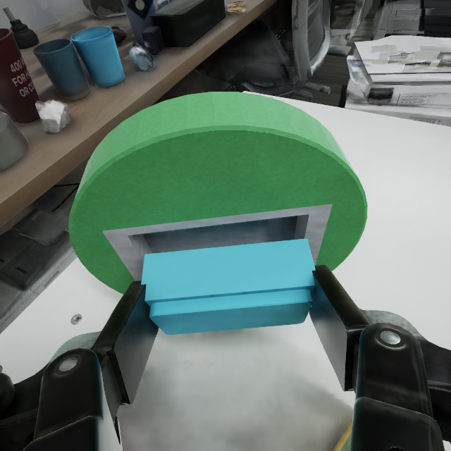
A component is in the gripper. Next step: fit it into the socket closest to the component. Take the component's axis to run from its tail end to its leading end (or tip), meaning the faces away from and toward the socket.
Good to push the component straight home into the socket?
No. Tilt the component's tail end 5 deg to the near side, pivoting on its leading end. Move the component 2.0 mm left and 4.5 mm to the near side. Then guide it straight in.
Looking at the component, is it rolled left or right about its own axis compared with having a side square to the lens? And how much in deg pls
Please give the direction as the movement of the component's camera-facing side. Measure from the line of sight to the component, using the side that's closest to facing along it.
3 deg left
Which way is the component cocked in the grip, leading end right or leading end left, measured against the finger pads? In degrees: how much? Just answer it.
0 deg
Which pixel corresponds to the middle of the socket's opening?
[222, 252]
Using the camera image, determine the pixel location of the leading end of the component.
[228, 264]
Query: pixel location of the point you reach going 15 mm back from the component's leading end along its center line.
[230, 298]
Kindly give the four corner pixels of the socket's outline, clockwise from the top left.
[127, 235], [309, 214], [298, 266], [154, 282]
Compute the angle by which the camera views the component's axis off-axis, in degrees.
63
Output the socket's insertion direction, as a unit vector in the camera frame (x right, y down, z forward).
[-0.08, -0.77, 0.64]
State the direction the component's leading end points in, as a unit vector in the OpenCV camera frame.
[-0.06, -0.82, 0.57]
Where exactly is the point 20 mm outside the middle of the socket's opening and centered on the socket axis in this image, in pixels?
[226, 295]
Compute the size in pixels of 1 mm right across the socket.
2.3
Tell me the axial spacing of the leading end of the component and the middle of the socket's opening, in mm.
3.6
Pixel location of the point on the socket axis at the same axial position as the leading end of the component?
[223, 259]
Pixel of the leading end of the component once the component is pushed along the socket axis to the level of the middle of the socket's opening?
[227, 258]
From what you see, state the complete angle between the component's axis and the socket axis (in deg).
5
